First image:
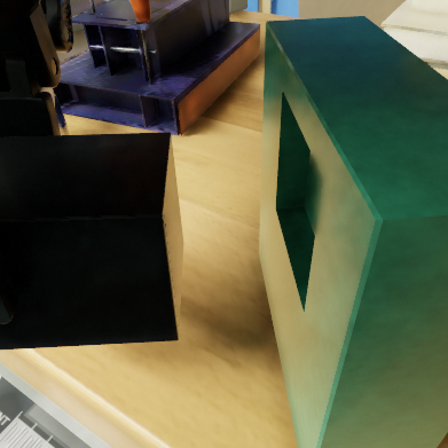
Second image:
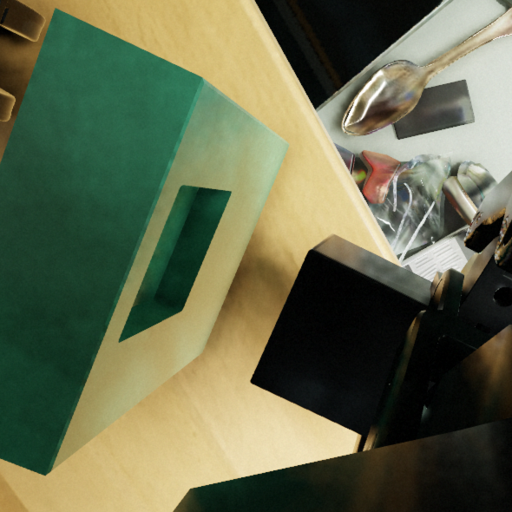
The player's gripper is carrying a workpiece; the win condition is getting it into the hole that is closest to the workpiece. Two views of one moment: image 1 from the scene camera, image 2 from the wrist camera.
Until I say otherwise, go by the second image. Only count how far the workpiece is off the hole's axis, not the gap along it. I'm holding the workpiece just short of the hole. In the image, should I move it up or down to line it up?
down
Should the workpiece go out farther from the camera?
No
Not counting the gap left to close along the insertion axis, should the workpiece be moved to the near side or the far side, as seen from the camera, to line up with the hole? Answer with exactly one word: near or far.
near
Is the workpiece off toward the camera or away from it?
away
